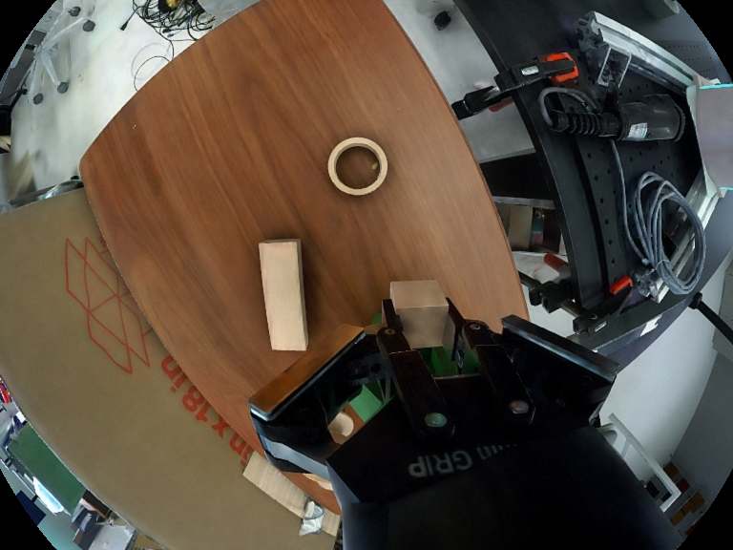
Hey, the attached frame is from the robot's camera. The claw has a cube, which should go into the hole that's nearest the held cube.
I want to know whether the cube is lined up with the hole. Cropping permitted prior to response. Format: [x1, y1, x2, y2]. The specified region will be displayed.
[380, 260, 520, 400]
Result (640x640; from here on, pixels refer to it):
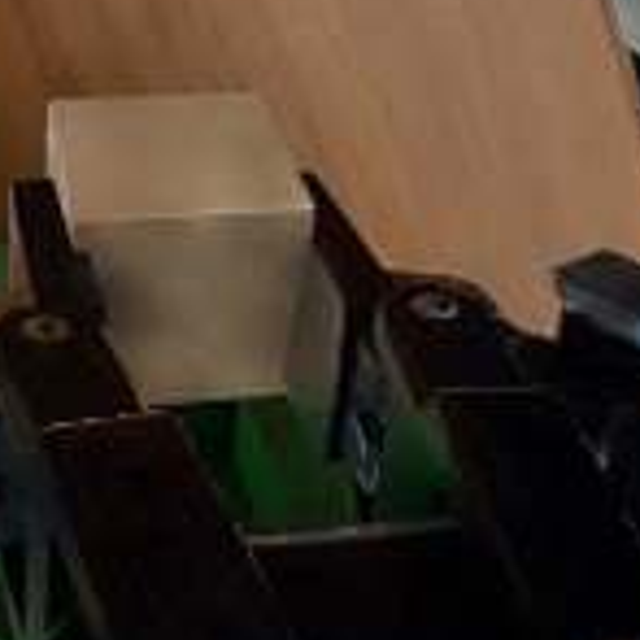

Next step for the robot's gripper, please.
Tilt the cube's rear end 9.7° further from the camera, pivoting on its leading end. Move the cube 7.9 mm nearer to the camera. Then guide it straight in.

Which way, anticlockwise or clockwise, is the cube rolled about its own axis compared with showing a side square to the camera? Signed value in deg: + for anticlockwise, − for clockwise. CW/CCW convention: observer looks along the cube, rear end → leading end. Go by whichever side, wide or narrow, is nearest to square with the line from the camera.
+13.1
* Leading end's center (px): x=158, y=333
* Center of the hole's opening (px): x=148, y=457
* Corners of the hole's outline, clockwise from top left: x=18, y=396, x=240, y=387, x=298, y=524, x=36, y=538
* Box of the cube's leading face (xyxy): [42, 265, 286, 412]
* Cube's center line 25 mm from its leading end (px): x=172, y=173
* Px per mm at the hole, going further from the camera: 4.1
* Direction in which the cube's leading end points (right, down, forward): [0.02, 0.89, 0.45]
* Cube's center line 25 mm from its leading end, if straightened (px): x=169, y=158
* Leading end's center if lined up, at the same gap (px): x=156, y=362
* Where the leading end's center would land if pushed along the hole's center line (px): x=151, y=426
